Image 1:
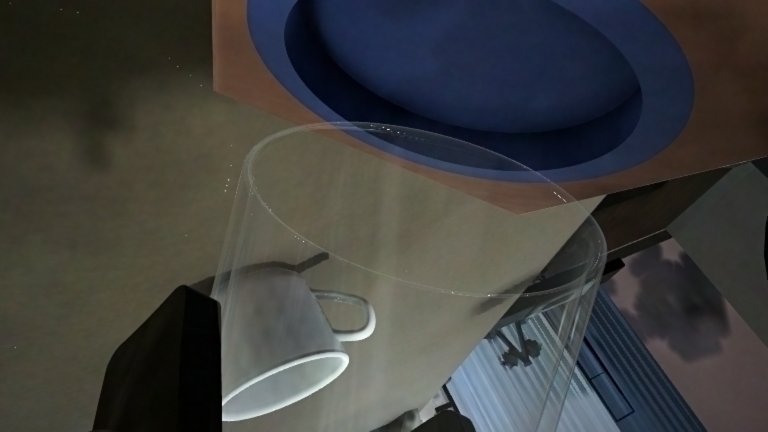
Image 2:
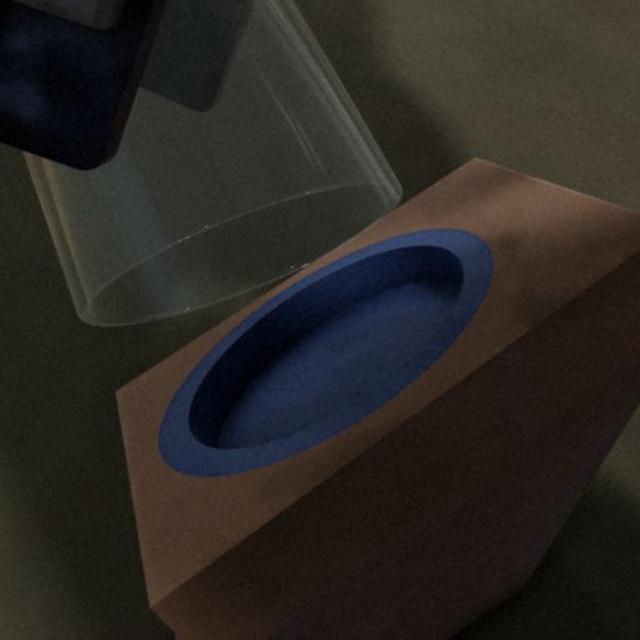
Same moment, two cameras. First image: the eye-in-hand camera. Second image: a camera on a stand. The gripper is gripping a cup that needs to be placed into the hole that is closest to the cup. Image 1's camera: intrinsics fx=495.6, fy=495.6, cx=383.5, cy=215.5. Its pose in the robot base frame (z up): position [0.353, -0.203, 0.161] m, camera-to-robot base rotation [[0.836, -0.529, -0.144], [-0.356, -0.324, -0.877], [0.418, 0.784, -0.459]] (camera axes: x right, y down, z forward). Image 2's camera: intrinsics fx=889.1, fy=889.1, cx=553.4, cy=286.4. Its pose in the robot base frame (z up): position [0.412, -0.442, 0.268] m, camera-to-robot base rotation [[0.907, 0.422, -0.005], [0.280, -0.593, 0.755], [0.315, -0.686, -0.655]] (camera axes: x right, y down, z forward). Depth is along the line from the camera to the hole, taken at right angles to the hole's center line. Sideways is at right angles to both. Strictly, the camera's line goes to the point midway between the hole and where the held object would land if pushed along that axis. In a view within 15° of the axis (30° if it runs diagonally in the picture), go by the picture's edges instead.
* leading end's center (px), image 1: (414, 230)
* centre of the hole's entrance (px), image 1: (450, 98)
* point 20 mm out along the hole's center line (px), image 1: (426, 180)
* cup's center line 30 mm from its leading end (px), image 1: (377, 370)
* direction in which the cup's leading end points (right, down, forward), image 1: [0.26, -0.88, 0.40]
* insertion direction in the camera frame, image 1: [0.28, -0.93, 0.23]
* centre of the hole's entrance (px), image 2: (326, 336)
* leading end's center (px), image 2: (247, 246)
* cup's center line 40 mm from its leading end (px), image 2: (171, 78)
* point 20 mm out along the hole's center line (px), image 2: (282, 273)
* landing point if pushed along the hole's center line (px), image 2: (317, 345)
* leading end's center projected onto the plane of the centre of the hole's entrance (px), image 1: (450, 106)

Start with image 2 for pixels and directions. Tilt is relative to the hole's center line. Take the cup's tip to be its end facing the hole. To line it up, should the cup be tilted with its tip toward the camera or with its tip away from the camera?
Tilt it 3.0° with its tip away from the camera.

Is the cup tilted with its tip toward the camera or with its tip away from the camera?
It's tilted 3.0° with its tip toward the camera.

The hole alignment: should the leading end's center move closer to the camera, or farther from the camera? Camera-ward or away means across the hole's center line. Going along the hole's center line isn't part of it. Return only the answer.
farther

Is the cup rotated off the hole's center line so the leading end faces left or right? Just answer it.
left

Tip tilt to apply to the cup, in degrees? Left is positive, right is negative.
-10.2°

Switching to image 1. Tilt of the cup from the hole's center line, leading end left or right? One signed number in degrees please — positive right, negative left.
-0.9

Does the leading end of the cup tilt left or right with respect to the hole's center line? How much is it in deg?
left, 0.9°

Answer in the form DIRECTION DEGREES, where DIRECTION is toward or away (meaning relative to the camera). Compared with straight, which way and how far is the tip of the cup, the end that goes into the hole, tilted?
away 10.5
